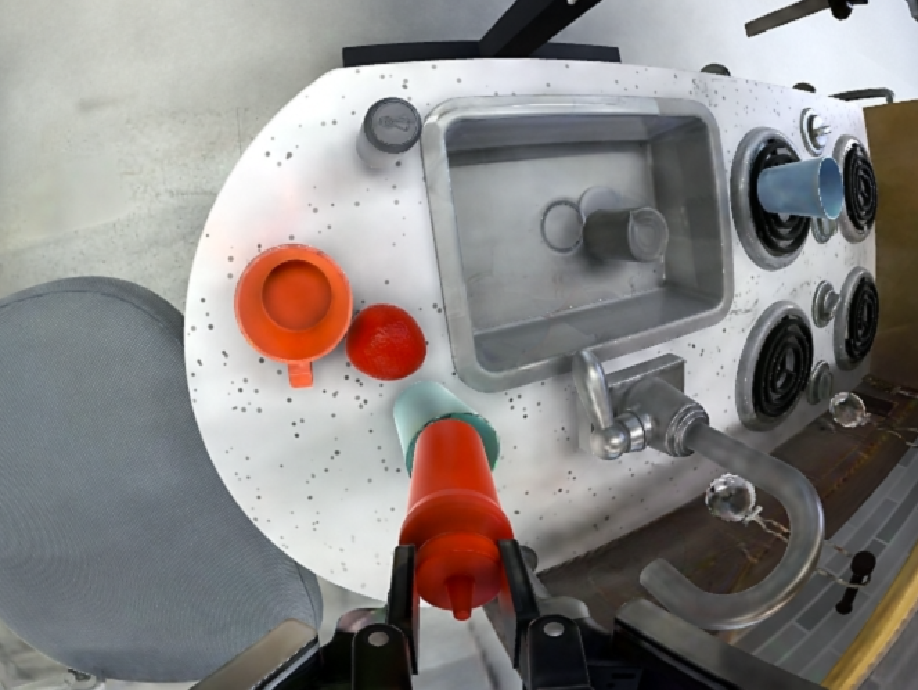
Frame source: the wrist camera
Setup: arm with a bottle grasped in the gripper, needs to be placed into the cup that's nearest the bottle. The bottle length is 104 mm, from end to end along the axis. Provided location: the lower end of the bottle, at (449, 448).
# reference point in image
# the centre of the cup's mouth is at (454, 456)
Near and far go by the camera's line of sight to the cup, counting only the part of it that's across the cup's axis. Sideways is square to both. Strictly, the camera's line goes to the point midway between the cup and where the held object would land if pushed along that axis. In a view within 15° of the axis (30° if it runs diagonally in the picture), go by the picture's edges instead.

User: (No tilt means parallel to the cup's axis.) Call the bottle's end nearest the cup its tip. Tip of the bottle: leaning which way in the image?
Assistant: Right
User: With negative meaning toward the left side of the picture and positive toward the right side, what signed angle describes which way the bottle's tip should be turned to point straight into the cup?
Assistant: -13°
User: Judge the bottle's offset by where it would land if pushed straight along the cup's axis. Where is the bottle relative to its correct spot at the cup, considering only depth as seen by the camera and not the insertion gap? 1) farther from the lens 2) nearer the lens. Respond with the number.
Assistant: 2
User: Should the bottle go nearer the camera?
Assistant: No
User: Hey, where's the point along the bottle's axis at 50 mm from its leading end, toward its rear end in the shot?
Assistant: (453, 509)
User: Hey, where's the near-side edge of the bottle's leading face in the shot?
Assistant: (432, 421)
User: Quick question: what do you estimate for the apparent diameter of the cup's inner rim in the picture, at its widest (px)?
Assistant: 92 px
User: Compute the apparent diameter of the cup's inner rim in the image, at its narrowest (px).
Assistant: 78 px
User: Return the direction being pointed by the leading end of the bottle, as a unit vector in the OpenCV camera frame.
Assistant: [-0.05, -0.14, 0.99]
